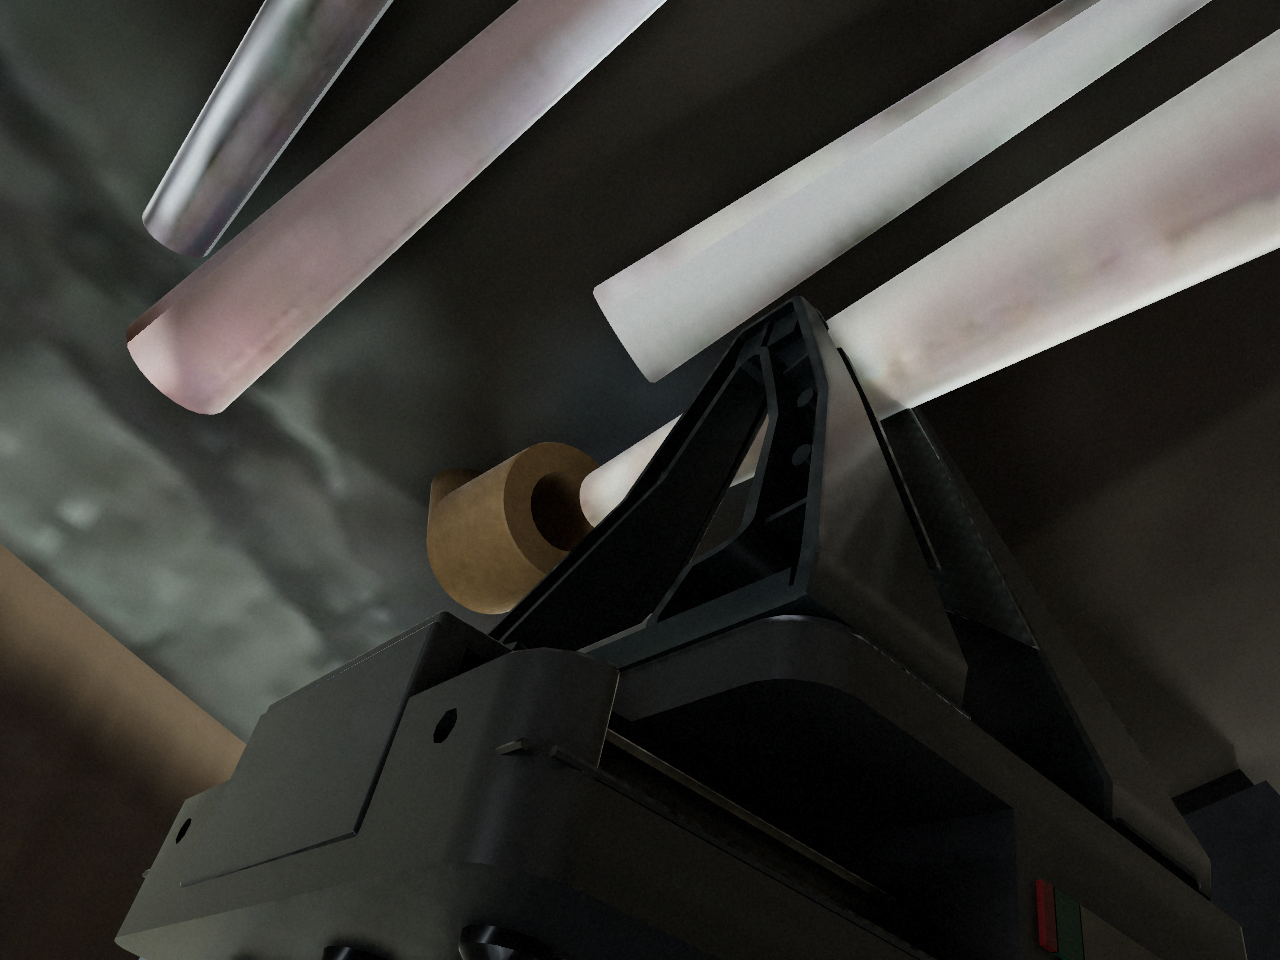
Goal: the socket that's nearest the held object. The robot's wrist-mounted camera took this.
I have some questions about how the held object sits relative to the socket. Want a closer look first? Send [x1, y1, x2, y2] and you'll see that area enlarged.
[450, 440, 640, 630]
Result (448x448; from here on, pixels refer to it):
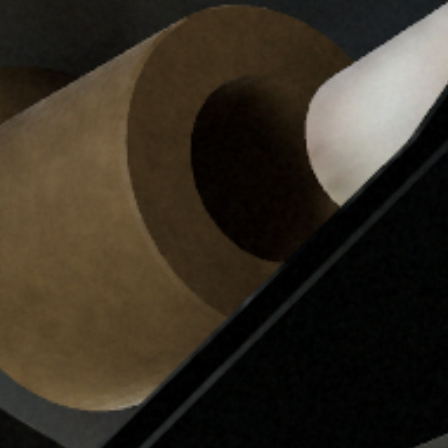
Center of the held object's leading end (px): (365, 152)
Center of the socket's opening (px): (273, 168)
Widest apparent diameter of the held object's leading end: 163 px
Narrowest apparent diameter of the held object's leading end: 117 px
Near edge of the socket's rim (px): (201, 201)
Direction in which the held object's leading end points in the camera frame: [-0.64, 0.35, 0.69]
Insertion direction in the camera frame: [-0.62, 0.29, 0.72]
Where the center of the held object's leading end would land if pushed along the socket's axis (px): (260, 200)
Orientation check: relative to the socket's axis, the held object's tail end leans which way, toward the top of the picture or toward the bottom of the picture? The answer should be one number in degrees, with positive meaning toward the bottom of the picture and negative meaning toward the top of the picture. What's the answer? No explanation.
-3
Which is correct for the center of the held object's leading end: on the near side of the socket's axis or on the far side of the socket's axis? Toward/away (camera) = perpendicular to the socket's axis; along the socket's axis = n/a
Near side
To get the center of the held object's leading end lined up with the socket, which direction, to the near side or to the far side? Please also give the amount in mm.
Far side, 2.8 mm
